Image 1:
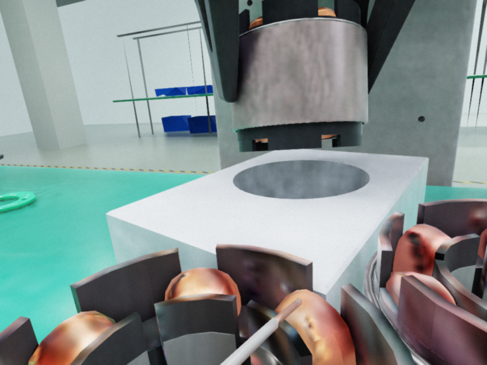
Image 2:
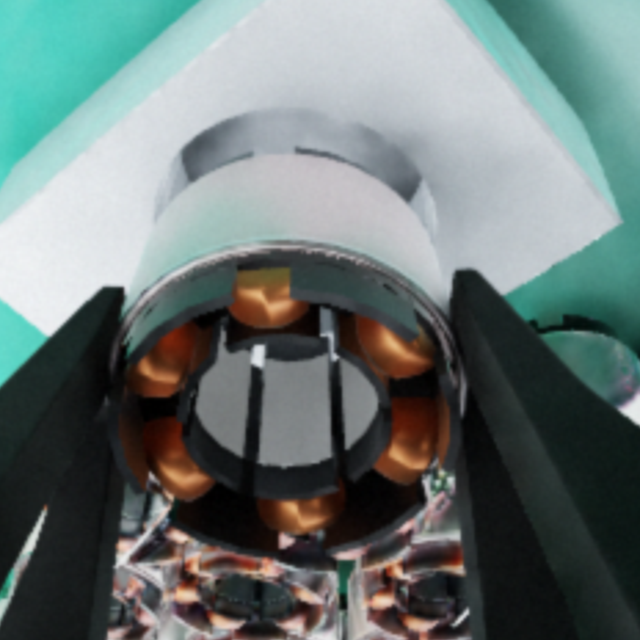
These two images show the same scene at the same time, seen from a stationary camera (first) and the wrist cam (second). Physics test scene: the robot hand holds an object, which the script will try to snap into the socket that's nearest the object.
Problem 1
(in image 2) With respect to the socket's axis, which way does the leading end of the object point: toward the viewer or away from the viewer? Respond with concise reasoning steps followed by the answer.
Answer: Leading end at [289, 270]
30 mm back along its center line: [285, 384]
If it were straight, that would be at [273, 417]
The difference has a component of 30.7 px toward the viewer
At about 5.17 px/mm, that's 30.7 / 5.17 = 5.9 mm
Its back end leans asin(5.9 / 30) = 11° that way, so its leading end points away from the viewer
Final answer: away
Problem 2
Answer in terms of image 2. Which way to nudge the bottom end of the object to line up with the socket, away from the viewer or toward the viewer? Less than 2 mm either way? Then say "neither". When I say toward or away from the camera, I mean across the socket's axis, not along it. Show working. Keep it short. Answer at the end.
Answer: Image 2: leading end at [289, 270], socket at [293, 232]
Image 1: leading end at [298, 149], socket at [298, 175]
Let g be the gap along the axis, d the offset away from image 2's camera, and s the offset to the right in image 2
s ≈ 0.0 mm
In image 2 it looks 5.9 mm out along the axis: 0.61 g + 0.79 d = 5.9
In image 1 it looks 9.1 mm out along the axis: 0.96 g - 0.27 d + 0.07 s = 9.1
Solving: g = 9.5 mm, d = 0.1 mm
Final answer: neither
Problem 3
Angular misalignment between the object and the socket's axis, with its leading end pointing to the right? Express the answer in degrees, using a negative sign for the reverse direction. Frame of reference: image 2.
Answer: -2
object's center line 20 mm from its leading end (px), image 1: [296, 89]
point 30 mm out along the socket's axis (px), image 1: [296, 86]
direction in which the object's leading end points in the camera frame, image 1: [0.05, 0.99, 0.10]
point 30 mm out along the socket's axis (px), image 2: [278, 364]
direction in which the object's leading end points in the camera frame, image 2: [0.01, -0.34, 0.94]
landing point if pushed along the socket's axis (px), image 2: [293, 233]
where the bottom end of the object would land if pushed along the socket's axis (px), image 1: [298, 175]
